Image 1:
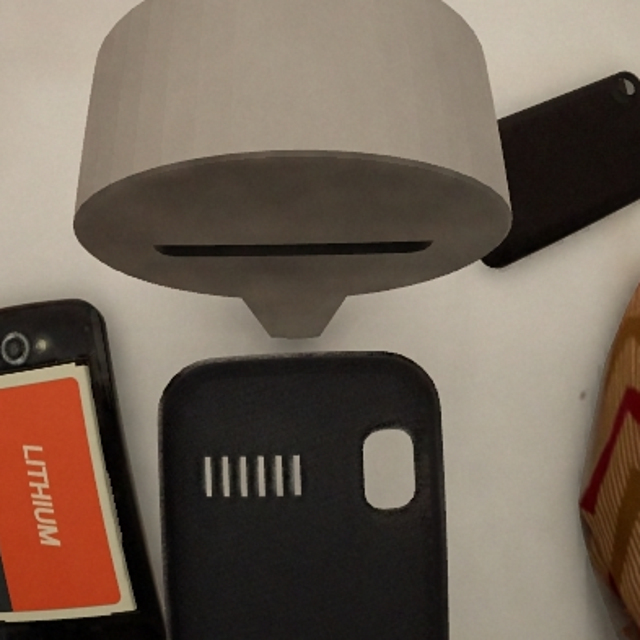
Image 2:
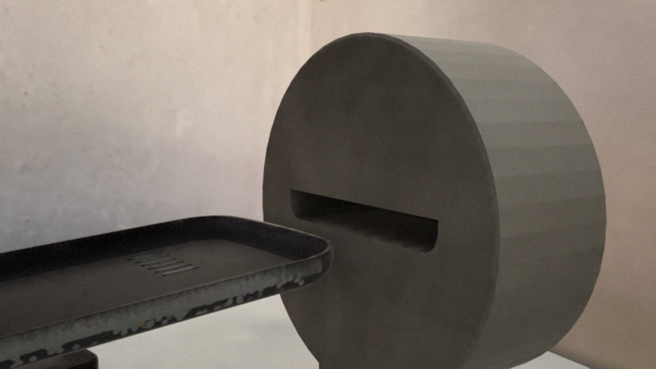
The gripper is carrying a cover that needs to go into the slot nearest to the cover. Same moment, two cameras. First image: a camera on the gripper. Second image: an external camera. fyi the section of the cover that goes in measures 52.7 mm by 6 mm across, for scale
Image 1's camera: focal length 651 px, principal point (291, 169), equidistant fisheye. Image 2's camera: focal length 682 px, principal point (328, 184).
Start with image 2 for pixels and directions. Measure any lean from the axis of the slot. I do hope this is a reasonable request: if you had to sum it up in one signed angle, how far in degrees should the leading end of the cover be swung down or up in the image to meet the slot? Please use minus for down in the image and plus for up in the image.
-5°
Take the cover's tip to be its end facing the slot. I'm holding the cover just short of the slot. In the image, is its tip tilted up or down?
Up
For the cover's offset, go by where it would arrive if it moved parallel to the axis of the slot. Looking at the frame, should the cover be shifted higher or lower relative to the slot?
Higher
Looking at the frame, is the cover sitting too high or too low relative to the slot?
Too low
